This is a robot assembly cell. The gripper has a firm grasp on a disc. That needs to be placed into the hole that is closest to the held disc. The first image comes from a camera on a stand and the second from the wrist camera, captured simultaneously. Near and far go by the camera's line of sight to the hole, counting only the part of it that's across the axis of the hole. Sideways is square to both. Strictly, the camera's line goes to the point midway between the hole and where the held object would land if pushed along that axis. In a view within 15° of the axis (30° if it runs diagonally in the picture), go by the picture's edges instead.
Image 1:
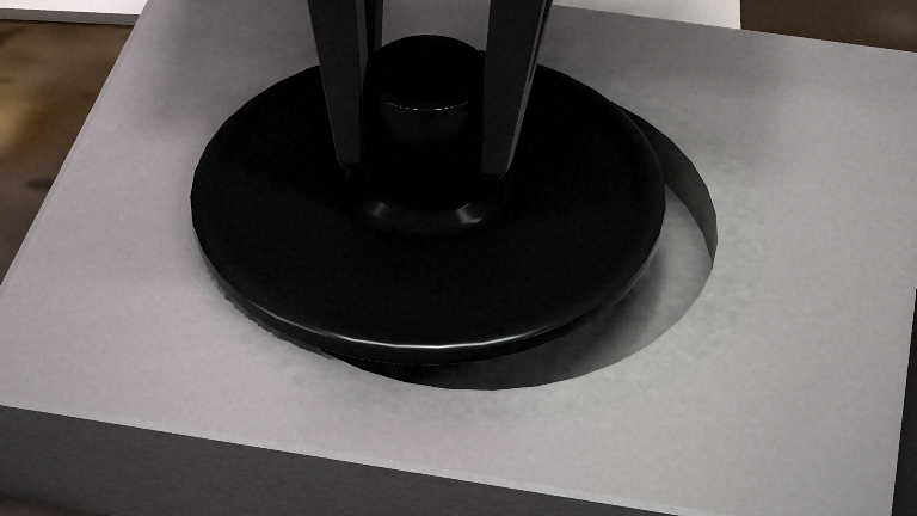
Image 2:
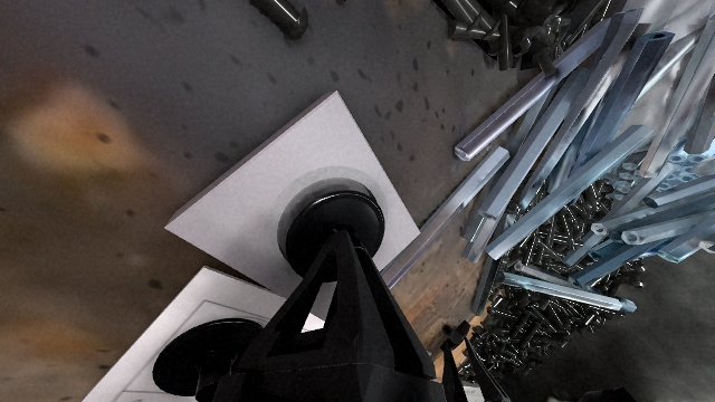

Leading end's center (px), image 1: [428, 203]
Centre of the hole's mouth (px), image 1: [477, 220]
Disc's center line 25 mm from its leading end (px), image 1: [427, 79]
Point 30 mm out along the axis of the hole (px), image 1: [480, 71]
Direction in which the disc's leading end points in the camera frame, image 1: [0.00, 0.75, 0.66]
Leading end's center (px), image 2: [339, 237]
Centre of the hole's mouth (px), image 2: [333, 229]
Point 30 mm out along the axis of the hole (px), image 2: [350, 252]
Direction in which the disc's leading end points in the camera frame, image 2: [-0.43, -0.37, 0.82]
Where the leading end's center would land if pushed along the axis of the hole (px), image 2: [338, 237]
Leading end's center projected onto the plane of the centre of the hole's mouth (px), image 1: [428, 206]
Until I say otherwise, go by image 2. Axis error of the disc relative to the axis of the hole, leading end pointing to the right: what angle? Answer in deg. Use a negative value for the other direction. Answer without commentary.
+0.4
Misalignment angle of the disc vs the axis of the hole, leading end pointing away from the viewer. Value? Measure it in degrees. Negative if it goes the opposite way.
-0.7
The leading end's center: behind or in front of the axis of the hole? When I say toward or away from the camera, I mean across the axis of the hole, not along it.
Behind
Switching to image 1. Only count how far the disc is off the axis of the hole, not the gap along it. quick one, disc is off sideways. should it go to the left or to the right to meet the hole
to the right
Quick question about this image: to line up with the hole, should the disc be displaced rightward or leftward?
It should be displaced rightward.
